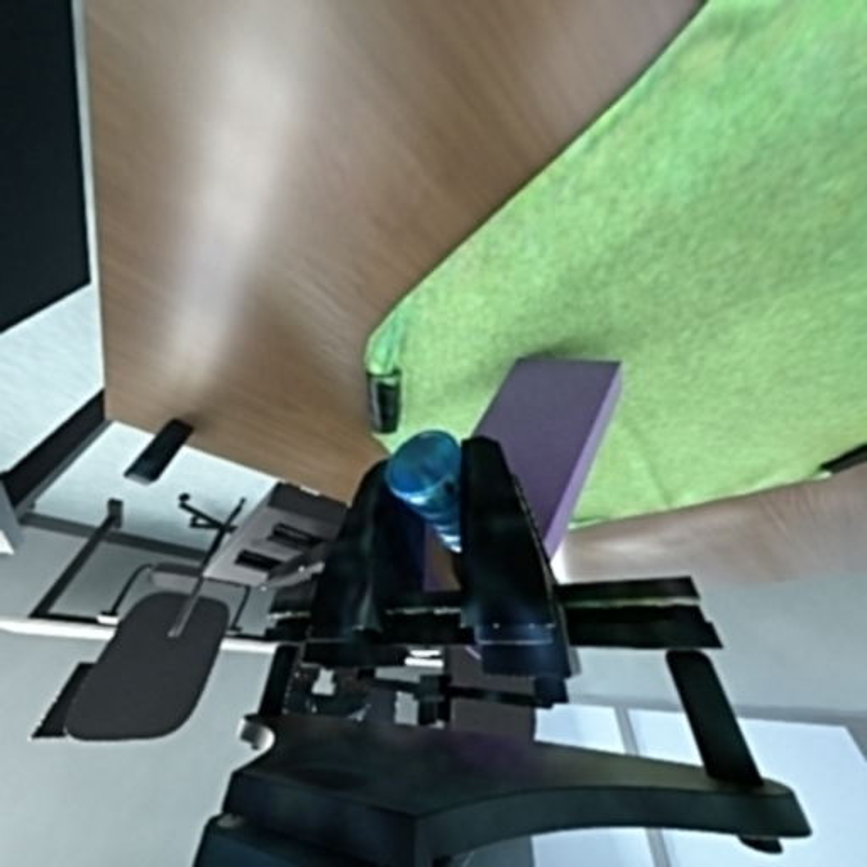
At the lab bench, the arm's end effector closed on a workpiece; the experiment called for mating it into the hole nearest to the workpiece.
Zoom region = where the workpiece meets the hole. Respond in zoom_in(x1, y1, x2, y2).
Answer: zoom_in(390, 420, 590, 620)
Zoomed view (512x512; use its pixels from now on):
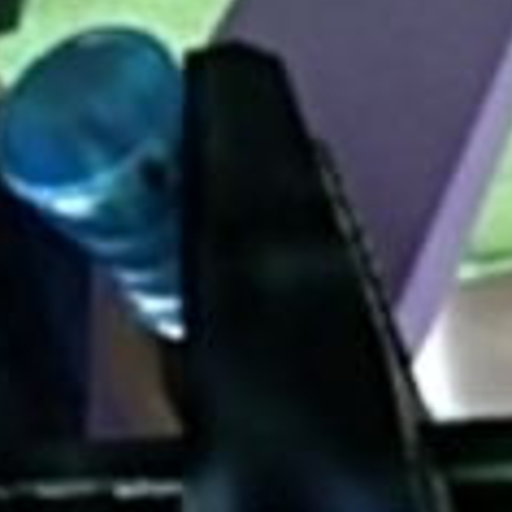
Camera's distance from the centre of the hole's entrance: 11.5 cm
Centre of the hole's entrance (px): (212, 326)
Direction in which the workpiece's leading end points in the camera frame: [0.42, 0.65, 0.63]
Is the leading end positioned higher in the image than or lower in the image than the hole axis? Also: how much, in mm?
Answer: Higher, 6 mm
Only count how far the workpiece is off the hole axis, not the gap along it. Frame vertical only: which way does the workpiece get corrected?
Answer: Toward the bottom
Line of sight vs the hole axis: 27 degrees
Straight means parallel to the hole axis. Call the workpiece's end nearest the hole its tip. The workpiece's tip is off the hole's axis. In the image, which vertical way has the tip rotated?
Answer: Down
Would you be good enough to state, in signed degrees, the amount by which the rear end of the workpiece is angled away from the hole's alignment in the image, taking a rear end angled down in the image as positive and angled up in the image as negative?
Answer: -4°
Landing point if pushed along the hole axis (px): (221, 281)
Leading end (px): (195, 253)
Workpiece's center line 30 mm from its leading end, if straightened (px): (98, 143)
